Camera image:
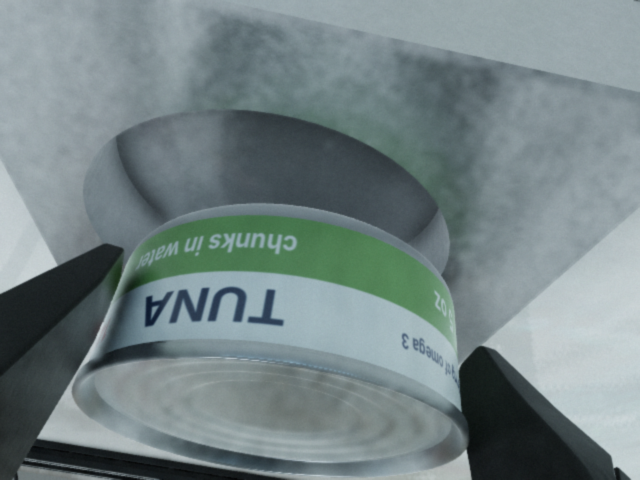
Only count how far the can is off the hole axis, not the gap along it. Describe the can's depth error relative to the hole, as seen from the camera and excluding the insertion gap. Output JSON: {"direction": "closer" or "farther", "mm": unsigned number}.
{"direction": "farther", "mm": 16}
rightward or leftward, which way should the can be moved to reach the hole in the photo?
leftward
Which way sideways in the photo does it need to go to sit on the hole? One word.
left
